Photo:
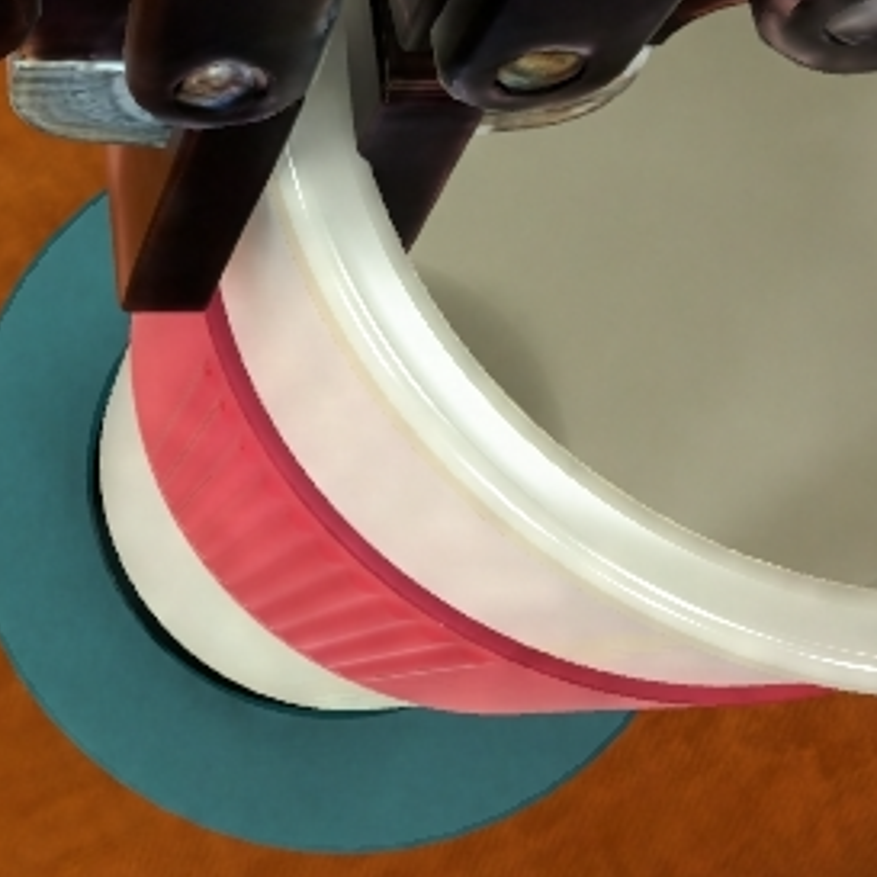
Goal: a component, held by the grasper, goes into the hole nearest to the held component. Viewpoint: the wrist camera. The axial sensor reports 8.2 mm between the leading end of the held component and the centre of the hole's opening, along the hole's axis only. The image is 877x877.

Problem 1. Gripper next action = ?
Tilt the component's rear end 10° left and 8° down in the image, pivoting on its leading end. Then guide it straight in.
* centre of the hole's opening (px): [326, 475]
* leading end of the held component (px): [332, 472]
